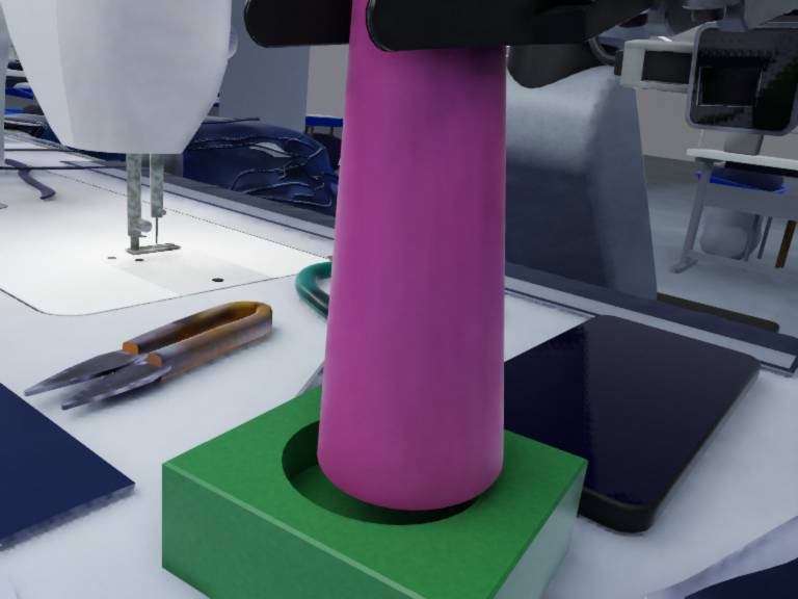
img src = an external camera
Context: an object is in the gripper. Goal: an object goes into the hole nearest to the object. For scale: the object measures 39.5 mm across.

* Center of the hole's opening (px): (385, 460)
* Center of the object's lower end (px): (410, 449)
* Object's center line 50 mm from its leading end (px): (419, 221)
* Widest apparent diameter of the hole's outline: 207 px
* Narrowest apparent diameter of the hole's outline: 110 px
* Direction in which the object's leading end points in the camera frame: [-0.03, 0.93, 0.36]
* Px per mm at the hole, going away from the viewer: 2.5
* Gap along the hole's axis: 2.8 mm
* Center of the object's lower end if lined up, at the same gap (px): (386, 448)
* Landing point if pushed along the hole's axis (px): (408, 460)
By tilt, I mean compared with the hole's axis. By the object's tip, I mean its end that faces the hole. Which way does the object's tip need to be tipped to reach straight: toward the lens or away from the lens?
Toward the lens, by 4°.
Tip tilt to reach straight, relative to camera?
4° toward the camera.
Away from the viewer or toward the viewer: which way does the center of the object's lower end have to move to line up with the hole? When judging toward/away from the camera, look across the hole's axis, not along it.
Toward
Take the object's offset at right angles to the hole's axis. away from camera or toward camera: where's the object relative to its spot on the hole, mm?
away from camera, 1.1 mm
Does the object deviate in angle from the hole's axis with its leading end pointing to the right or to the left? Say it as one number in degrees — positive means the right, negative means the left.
4
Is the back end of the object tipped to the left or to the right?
left
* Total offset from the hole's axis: 5.1 mm
